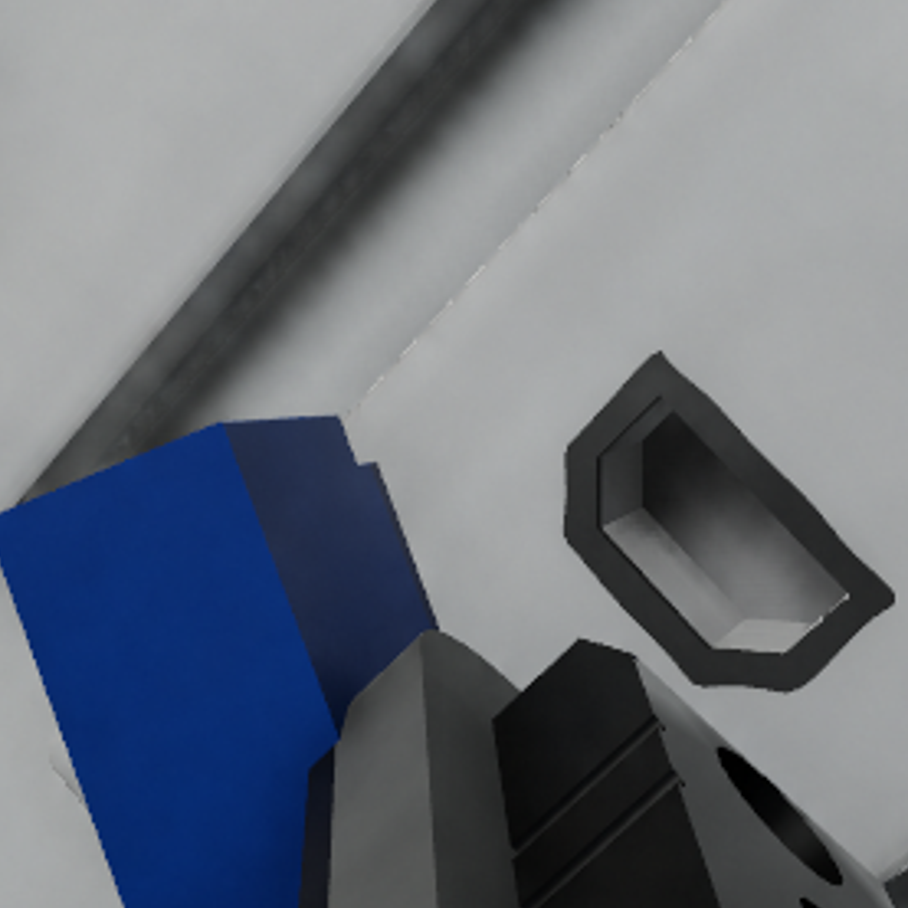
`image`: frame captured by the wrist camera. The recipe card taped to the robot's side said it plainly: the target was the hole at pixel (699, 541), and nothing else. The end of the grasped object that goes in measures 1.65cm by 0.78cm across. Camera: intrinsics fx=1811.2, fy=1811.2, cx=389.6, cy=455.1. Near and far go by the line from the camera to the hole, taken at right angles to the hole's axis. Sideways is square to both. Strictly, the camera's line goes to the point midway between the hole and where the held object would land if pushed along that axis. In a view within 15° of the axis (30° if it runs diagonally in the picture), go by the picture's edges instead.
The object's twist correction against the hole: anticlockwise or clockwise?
The twist correction is anticlockwise.
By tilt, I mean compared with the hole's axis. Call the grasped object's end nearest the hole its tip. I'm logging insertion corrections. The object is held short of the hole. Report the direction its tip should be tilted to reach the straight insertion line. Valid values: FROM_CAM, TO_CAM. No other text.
TO_CAM
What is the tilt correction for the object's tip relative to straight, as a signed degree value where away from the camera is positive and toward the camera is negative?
-9°
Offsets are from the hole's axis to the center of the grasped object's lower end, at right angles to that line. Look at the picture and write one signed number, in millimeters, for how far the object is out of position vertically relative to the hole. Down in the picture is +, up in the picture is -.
-5.1 mm
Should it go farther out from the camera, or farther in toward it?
Farther in toward the camera, 9.1 mm.
